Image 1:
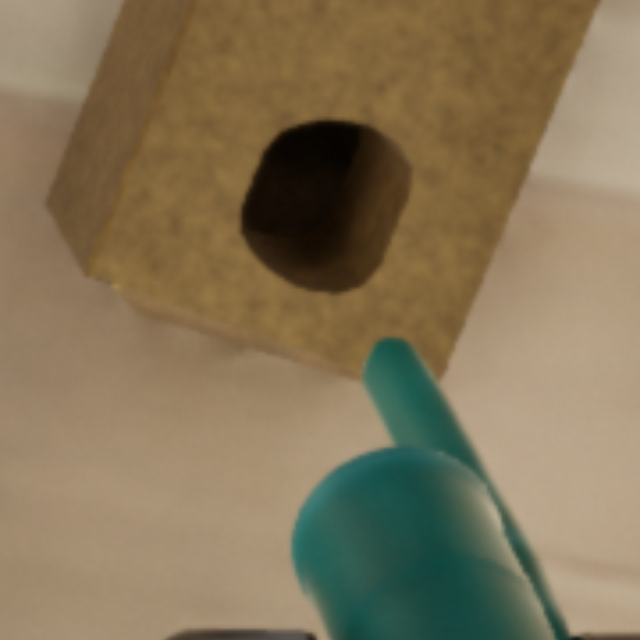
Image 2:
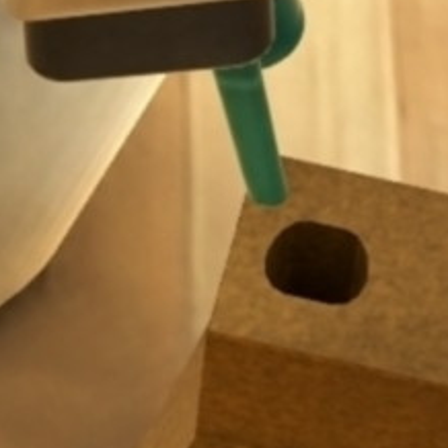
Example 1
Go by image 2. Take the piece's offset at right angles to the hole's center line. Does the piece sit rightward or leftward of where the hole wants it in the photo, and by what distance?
Leftward, 5.2 mm

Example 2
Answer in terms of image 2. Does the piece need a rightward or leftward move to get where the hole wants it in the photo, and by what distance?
Rightward, 5.2 mm

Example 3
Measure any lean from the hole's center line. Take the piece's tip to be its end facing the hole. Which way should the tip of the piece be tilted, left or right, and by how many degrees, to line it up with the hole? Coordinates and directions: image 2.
Left, 10 degrees

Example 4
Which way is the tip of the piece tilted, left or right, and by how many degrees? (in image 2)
Right, 10 degrees

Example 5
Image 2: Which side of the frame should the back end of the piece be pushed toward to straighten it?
Right

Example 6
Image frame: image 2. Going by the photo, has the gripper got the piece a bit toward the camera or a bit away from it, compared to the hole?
A bit toward the camera, 2.2 mm.

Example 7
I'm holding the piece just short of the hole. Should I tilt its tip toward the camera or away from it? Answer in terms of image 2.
Toward the camera.

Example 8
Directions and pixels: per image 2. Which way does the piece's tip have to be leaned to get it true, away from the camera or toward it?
Toward
